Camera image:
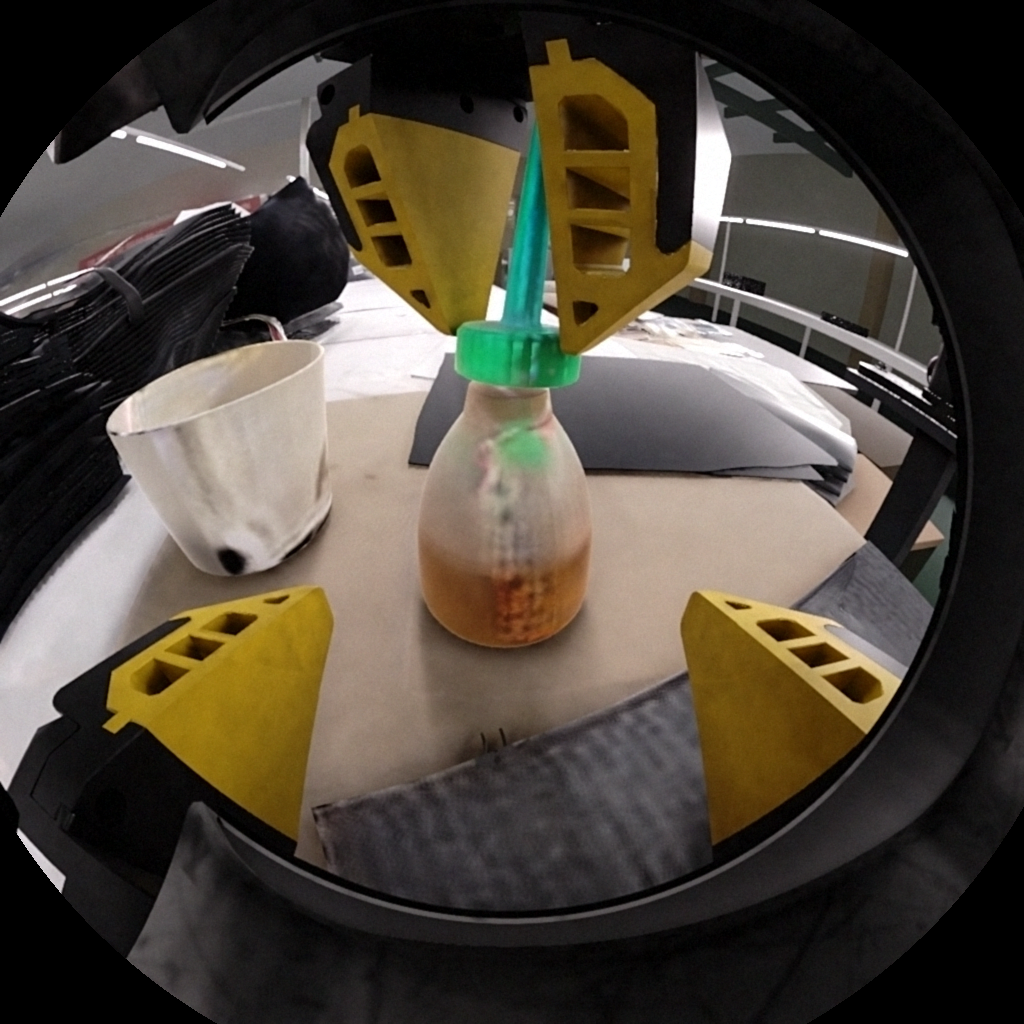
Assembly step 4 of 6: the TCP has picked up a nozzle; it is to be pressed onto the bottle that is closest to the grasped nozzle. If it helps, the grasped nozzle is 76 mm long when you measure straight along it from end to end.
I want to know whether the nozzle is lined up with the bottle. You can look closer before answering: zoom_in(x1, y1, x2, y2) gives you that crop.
zoom_in(210, 0, 780, 570)
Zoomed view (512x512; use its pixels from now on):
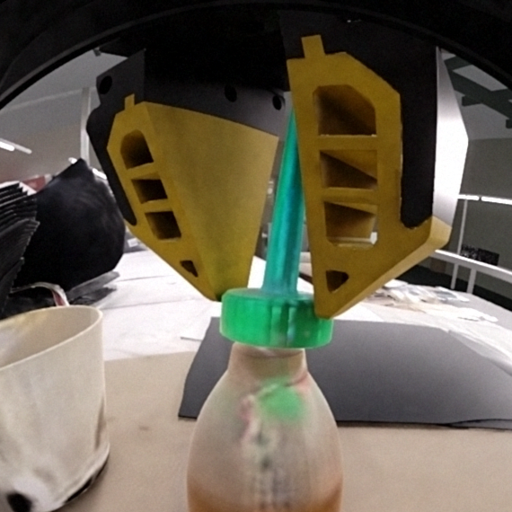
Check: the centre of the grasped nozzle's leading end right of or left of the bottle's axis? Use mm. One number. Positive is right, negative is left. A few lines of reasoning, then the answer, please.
Leading end at (275, 335), bottle at (268, 345)
Gap along the axis ≈ 8.6 mm
Pushed straight on, it lands at (274, 362)
Its miss has a component of 6.4 px right
Scale that way ≈ 3.17 px/mm
Offset = 6.4 / 3.17 = 2.0 mm
So: +2.0
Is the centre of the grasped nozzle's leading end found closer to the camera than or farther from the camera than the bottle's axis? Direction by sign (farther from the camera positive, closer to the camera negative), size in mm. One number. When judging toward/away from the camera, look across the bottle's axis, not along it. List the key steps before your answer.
Leading end at (275, 335), bottle at (268, 345)
Gap along the axis ≈ 8.6 mm
Pushed straight on, it lands at (274, 362)
Its miss has a component of 16.2 px closer to the camera
Scale that way ≈ 1.1 px/mm
Offset = 16.2 / 1.1 = 14.7 mm
So: -14.7
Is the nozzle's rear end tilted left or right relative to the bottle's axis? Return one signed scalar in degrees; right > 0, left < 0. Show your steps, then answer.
Leading end at (275, 335)
50 mm back along its center line: (289, 164)
If it were straight, that would be at (283, 161)
The difference has a component of 6.6 px right
At about 3.87 px/mm, that's 6.6 / 3.87 = 1.7 mm
Its rear end leans asin(1.7 / 50) = 2° that way, so its leading end points left
So: +2
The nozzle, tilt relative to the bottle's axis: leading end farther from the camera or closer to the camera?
closer
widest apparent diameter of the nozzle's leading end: 111 px
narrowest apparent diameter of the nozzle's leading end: 25 px
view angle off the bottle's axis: 70°
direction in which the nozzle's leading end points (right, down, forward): [-0.07, 0.84, 0.53]
